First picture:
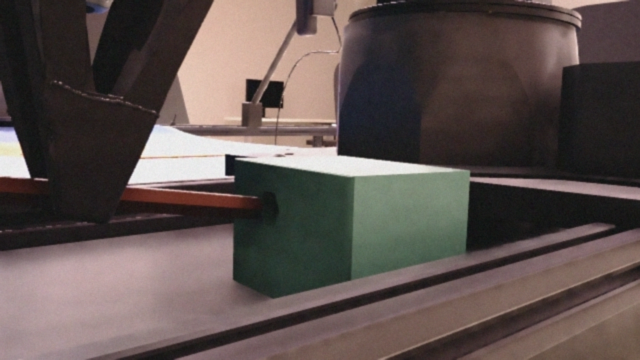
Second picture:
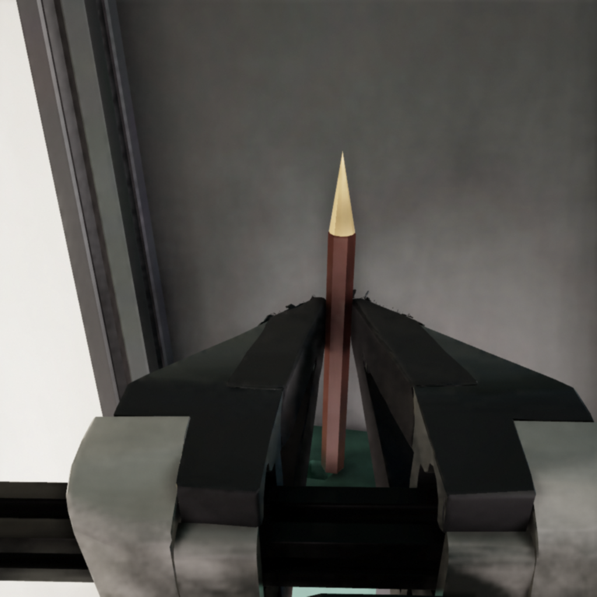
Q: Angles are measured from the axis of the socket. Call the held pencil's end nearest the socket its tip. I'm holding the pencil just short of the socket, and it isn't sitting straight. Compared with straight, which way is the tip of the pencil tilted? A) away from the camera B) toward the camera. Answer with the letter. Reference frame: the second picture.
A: A
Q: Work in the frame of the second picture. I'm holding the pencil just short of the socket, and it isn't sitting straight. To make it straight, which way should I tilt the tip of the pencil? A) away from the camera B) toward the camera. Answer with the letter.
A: B
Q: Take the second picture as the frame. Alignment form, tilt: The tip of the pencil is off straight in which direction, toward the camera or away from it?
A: The tip is off straight by 7° away from the camera.
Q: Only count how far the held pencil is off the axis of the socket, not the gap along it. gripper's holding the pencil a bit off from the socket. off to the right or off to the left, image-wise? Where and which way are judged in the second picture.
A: to the right
